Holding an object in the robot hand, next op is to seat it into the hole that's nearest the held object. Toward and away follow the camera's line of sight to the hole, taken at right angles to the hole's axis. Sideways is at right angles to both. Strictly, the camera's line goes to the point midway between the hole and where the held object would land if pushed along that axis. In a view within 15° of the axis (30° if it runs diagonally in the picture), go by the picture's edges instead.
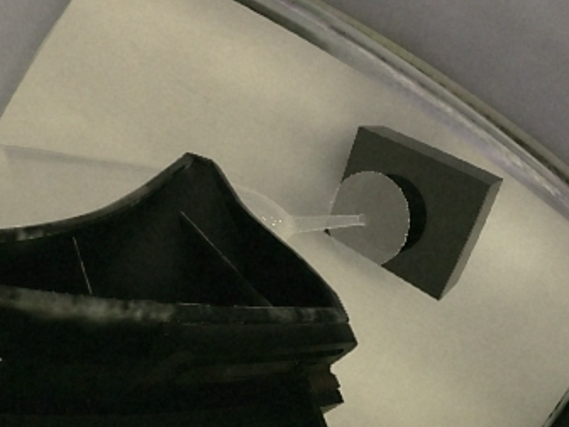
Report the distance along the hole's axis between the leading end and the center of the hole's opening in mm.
Can't tell exactly at this size: probably 37 to 71 mm. A closer look would settle it.
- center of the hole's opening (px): (389, 213)

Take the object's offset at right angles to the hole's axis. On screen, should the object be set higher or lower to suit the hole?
lower

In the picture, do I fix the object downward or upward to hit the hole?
Fix it downward in the picture.
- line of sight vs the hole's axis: 27°
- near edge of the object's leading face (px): (407, 203)
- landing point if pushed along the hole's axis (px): (403, 205)

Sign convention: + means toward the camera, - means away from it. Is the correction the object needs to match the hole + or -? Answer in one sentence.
The correction is -.

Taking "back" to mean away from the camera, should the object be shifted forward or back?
back
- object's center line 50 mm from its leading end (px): (318, 223)

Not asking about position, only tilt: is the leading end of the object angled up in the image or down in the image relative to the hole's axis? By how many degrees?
down, 7°
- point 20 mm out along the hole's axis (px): (377, 218)
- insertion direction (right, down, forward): [0.72, -0.07, 0.69]
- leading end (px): (367, 219)
